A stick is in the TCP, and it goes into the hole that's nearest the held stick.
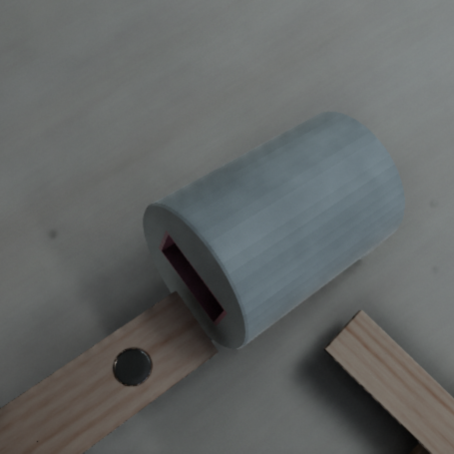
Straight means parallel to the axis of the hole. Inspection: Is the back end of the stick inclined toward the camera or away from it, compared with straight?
The back end is inclined 7° away from the camera.
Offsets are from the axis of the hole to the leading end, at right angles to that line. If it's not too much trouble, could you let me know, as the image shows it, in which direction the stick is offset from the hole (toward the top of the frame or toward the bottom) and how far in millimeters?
Toward the bottom of the frame, 8.9 mm
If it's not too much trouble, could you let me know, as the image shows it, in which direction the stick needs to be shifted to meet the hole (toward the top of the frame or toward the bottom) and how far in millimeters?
Toward the top of the frame, 8.9 mm
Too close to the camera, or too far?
Too far.
